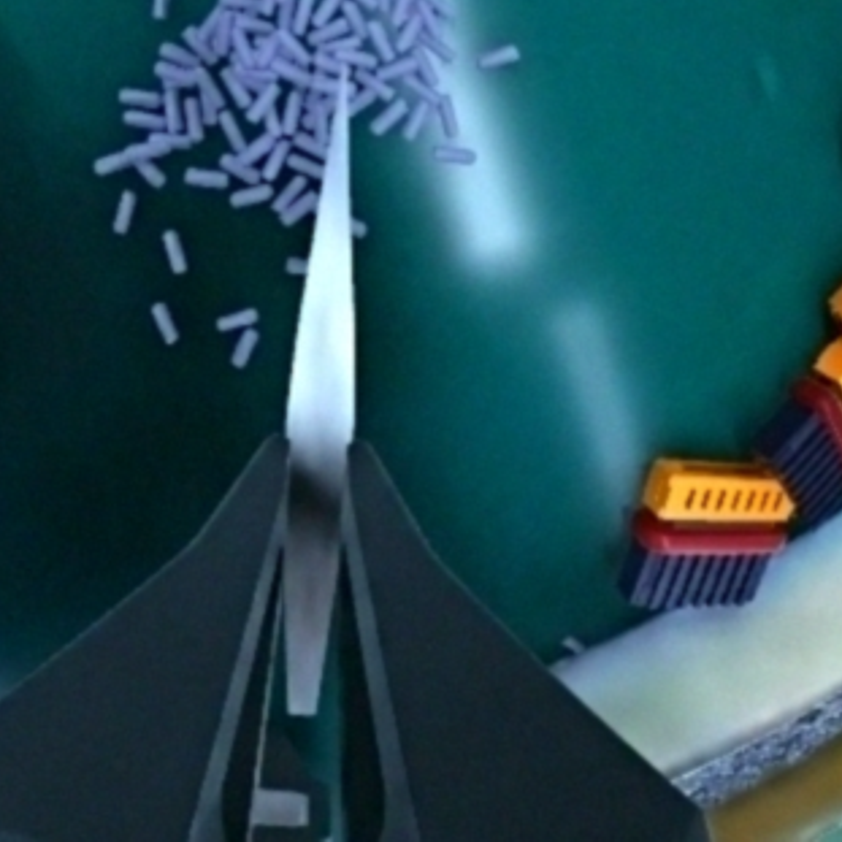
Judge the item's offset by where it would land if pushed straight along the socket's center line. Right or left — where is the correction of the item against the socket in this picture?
Left
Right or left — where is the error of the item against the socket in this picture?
Right
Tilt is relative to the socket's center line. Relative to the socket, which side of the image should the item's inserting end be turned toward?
Left
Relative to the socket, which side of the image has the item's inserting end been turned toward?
Right
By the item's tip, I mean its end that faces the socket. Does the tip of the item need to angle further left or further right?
Further left
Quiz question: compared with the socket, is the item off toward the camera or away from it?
Away from it
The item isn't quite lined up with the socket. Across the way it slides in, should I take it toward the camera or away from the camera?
toward
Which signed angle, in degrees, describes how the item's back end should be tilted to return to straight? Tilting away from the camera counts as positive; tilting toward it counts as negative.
+5°
